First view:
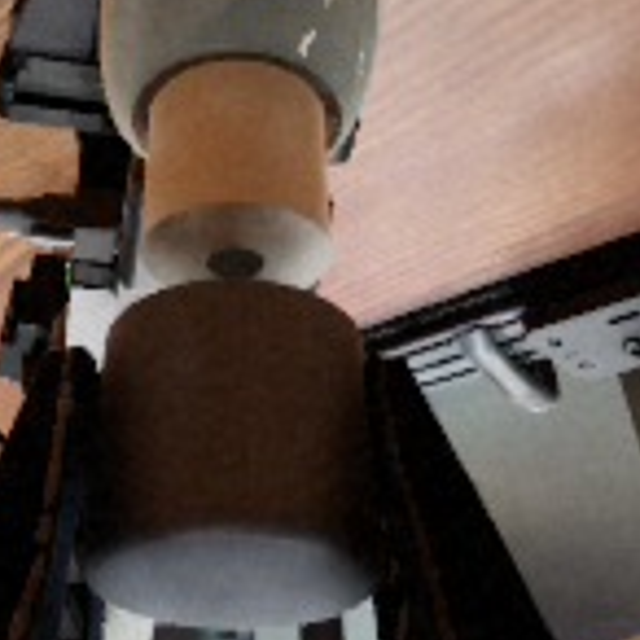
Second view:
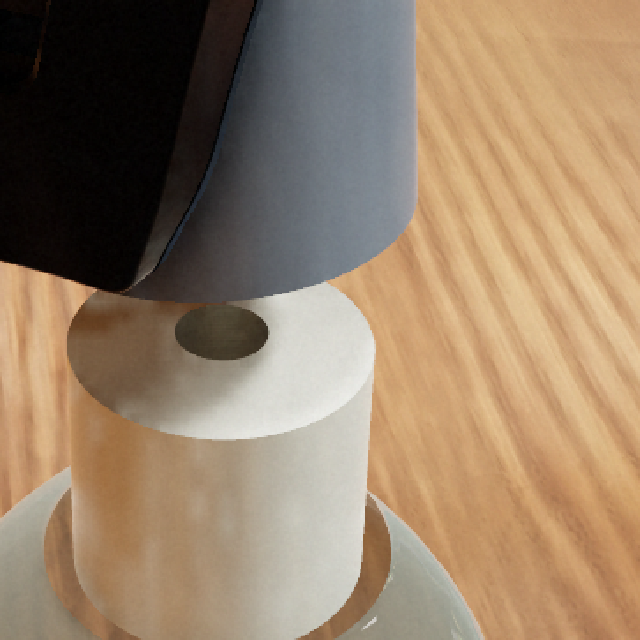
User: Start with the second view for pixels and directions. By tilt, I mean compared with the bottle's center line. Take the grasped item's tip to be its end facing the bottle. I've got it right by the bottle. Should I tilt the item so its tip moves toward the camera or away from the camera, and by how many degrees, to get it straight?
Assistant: Tip away from the camera, 3.0°
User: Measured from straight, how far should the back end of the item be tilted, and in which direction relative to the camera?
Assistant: 3.0°, toward the camera
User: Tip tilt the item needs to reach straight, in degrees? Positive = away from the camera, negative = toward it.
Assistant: +3.0°
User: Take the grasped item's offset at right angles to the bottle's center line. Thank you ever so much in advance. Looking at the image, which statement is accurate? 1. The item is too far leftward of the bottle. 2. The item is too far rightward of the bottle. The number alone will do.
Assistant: 1
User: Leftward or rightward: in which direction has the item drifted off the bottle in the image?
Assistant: Leftward
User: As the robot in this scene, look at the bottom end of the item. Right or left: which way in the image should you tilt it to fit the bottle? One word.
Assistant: left
